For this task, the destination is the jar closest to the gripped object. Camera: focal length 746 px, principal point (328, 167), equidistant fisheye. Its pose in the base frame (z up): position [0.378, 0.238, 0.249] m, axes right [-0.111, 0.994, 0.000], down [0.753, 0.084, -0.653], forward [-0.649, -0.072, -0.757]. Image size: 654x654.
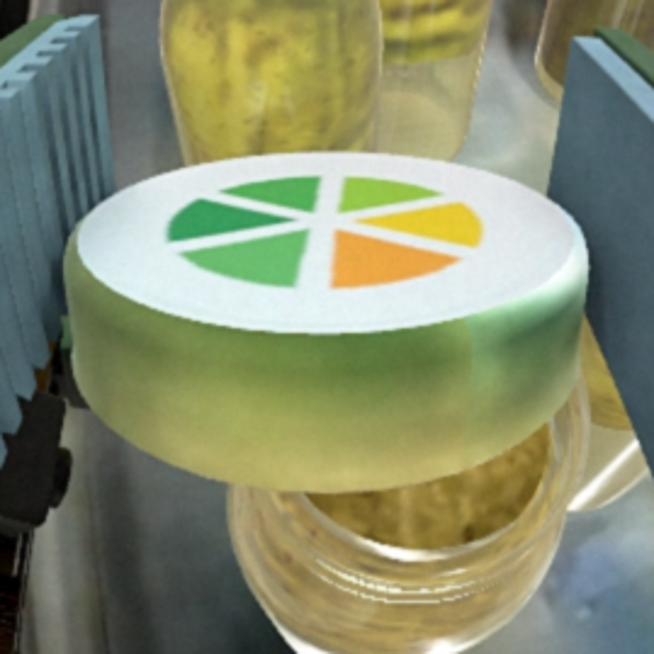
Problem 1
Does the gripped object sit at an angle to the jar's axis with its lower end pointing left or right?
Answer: right

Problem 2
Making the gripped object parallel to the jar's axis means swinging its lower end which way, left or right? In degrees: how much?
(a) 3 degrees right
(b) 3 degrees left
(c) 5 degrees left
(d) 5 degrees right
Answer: c

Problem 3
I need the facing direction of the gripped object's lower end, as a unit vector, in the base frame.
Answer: [0.54, 0.07, -0.84]

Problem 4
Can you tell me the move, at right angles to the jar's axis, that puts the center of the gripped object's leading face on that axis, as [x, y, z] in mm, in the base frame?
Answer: [-1.2, 12.3, 0.0]

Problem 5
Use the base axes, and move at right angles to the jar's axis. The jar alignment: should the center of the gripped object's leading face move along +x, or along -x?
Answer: -x

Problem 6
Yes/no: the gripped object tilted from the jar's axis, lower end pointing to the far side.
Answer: no

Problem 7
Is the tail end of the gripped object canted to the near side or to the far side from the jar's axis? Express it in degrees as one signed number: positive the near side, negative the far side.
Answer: -33

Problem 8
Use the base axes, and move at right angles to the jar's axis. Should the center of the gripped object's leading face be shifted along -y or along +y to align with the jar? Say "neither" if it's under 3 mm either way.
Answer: +y

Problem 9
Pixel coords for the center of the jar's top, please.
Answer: (425, 401)

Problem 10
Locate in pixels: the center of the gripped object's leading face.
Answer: (326, 332)

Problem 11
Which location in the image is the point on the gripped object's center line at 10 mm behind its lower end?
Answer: (325, 243)

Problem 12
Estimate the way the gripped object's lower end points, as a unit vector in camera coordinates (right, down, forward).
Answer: [0.01, 0.96, 0.28]

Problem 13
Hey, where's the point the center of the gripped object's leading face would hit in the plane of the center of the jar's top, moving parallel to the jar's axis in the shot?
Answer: (326, 401)

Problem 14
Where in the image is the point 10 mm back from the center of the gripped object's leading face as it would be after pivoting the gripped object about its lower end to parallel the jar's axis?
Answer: (326, 281)
